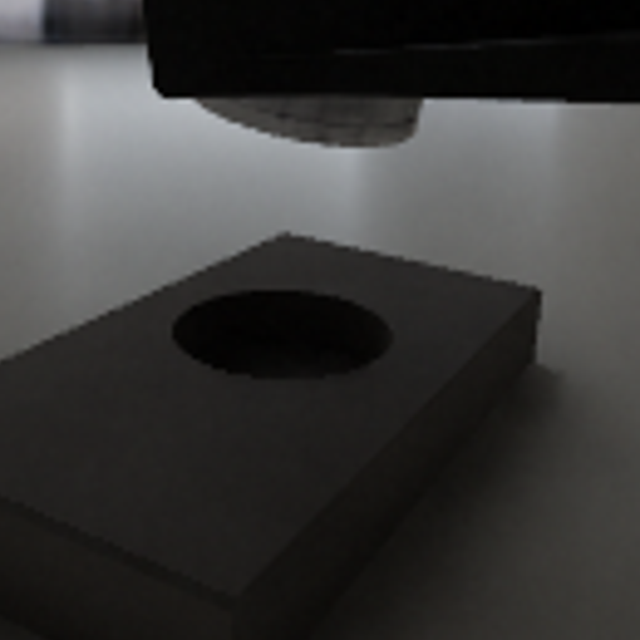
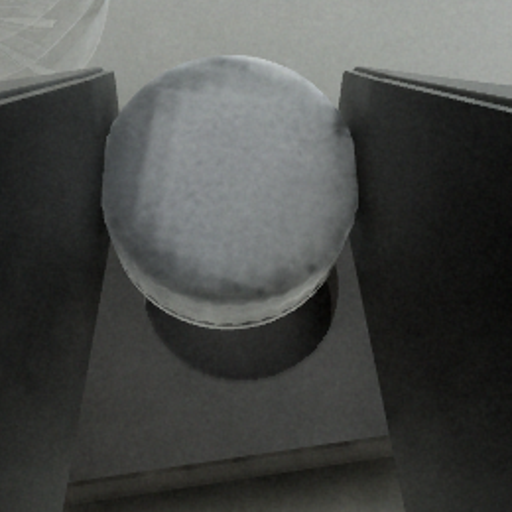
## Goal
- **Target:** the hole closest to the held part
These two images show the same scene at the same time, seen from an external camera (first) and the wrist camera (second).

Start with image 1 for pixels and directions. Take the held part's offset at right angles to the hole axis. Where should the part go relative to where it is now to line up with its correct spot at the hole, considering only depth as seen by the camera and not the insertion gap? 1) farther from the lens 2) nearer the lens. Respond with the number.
1
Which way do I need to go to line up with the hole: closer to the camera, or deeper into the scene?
Deeper into the scene.
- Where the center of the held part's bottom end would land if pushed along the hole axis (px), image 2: (223, 304)
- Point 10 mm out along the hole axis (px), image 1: (286, 259)
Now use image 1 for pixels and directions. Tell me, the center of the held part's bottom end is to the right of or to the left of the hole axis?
Right
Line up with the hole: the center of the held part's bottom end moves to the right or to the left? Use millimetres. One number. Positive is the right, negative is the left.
-1
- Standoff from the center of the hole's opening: 32 mm
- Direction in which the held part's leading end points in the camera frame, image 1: [-0.20, 0.91, 0.37]
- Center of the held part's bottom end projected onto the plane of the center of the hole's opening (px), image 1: (292, 343)
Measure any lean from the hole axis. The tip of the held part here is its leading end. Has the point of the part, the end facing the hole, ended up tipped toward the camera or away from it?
Away from it
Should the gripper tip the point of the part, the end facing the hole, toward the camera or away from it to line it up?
Toward the camera
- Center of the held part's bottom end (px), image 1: (303, 104)
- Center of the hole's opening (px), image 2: (241, 280)
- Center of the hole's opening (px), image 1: (283, 329)
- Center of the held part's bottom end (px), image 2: (229, 207)
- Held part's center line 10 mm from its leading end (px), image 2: (230, 181)
